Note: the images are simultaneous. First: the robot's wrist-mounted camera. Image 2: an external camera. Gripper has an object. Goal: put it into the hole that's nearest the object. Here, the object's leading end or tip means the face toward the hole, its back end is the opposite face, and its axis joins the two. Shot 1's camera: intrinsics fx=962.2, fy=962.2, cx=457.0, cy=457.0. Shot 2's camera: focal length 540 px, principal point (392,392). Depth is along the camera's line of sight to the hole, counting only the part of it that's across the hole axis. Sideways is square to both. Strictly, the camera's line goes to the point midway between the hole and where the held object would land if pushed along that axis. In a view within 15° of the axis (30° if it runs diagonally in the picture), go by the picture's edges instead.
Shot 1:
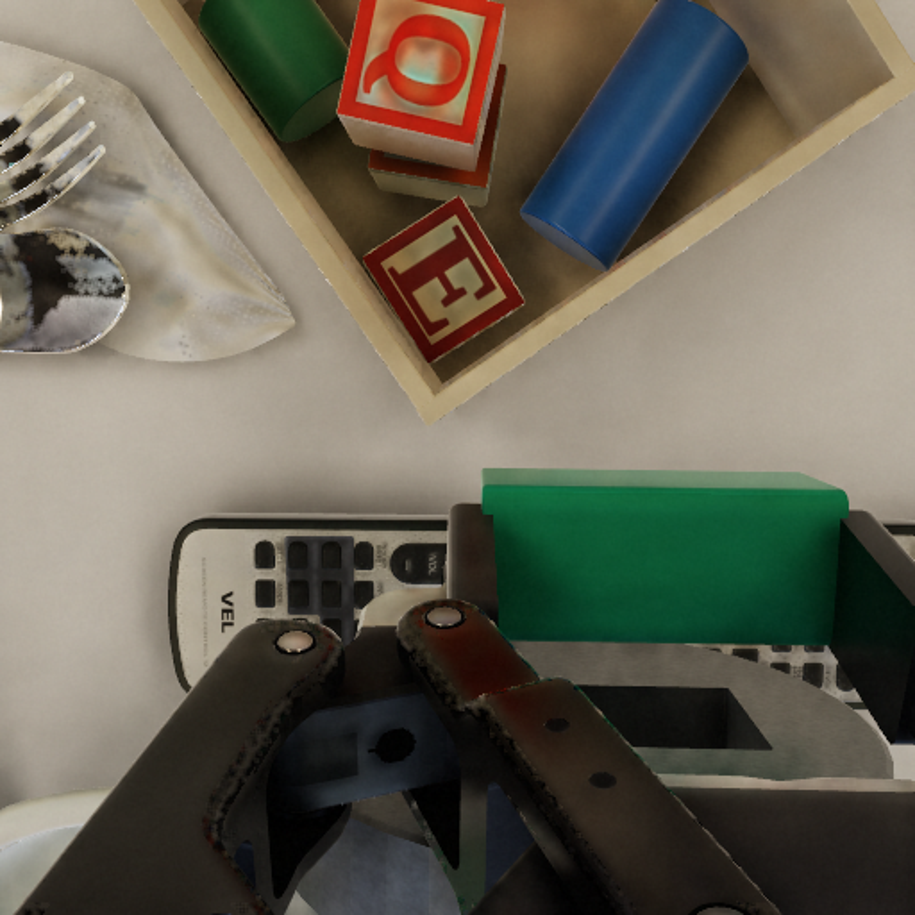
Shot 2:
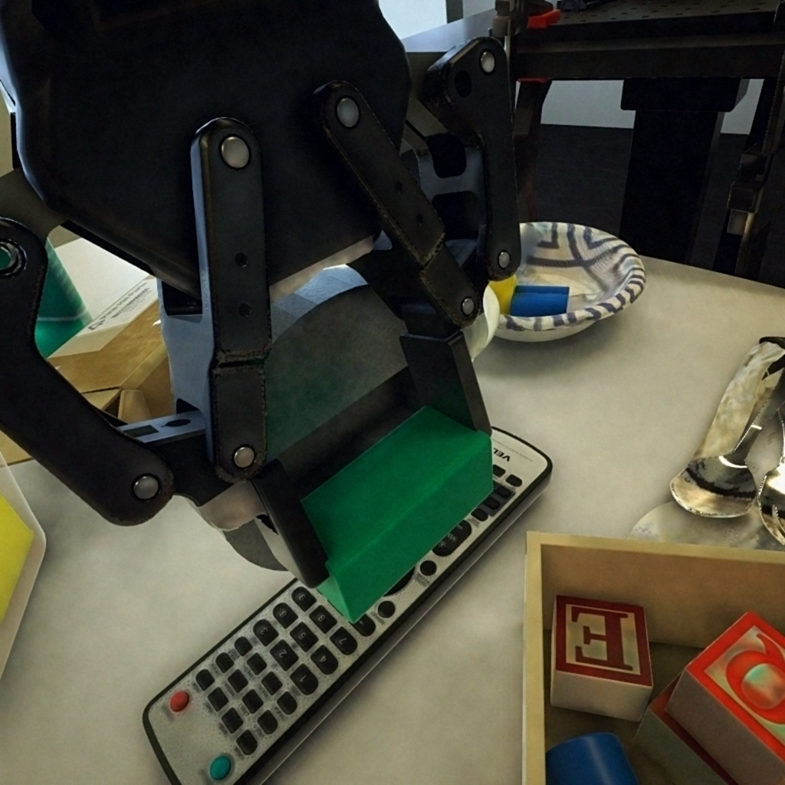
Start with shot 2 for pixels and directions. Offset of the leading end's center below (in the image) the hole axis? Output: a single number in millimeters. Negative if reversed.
11
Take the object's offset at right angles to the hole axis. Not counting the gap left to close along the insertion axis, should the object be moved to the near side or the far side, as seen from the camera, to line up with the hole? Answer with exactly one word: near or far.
far
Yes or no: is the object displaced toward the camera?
Yes
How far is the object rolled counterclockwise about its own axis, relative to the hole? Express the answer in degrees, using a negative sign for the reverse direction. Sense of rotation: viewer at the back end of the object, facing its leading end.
1
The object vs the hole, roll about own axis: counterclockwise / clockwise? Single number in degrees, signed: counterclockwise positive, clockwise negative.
1
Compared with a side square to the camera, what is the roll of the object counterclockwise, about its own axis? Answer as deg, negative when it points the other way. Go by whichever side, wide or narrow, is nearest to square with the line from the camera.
-25
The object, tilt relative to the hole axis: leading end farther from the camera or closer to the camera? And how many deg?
1° farther
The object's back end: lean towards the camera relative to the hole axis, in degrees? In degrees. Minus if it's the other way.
1
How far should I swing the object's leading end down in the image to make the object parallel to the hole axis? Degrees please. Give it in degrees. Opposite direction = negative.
0
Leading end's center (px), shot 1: (646,624)
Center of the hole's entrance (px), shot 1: (573,712)
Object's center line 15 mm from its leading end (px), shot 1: (649,543)
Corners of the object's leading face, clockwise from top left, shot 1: (478,603), (790,607), (840,649), (480,644)
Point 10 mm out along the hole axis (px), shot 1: (574,659)
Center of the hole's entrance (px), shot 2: (359,436)
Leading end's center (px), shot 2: (364,482)
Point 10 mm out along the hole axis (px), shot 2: (379,449)
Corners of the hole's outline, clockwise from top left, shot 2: (271,459), (420,356), (427,419), (295,521)
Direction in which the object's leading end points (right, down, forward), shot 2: [-0.69, -0.38, 0.62]
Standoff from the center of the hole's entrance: 17 mm
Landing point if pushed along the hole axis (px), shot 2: (331,457)
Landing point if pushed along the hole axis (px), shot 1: (643,714)
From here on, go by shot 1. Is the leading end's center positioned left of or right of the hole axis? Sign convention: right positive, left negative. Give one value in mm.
13
